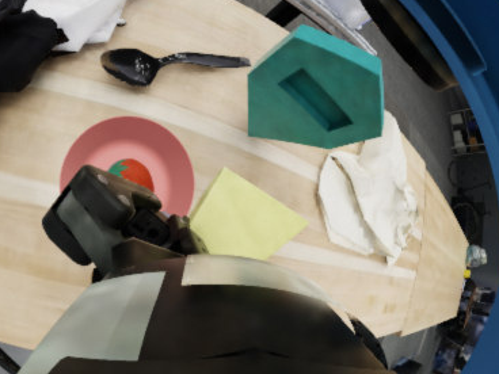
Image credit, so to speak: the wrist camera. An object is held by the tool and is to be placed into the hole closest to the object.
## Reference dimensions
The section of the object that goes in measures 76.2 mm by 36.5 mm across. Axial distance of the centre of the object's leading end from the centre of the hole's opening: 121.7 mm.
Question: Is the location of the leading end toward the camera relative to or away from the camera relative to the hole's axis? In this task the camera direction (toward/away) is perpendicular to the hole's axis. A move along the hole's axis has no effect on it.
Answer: toward

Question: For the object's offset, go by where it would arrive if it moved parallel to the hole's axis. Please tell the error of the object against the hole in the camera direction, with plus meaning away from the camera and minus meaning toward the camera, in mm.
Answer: -4.8 mm

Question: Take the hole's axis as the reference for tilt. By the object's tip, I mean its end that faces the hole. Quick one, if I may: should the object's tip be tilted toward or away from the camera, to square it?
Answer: Toward

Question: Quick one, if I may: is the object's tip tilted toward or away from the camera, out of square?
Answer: Away

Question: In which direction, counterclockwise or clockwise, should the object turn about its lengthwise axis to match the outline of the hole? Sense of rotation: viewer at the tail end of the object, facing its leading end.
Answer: clockwise

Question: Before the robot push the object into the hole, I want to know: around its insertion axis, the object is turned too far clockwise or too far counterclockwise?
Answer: Too far counterclockwise

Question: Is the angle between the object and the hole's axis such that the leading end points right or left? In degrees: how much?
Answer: 0.1 deg left

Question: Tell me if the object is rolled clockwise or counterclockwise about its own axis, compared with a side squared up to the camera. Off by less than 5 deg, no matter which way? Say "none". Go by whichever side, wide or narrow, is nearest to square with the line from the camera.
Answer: clockwise

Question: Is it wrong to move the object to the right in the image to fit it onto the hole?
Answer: No

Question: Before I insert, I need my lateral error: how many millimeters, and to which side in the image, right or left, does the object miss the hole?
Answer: 12.3 mm, left
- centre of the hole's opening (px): (316, 102)
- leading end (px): (259, 200)
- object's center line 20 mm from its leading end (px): (248, 223)
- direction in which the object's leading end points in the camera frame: [0.45, -0.86, 0.22]
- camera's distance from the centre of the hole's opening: 26.3 cm
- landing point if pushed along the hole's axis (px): (306, 94)
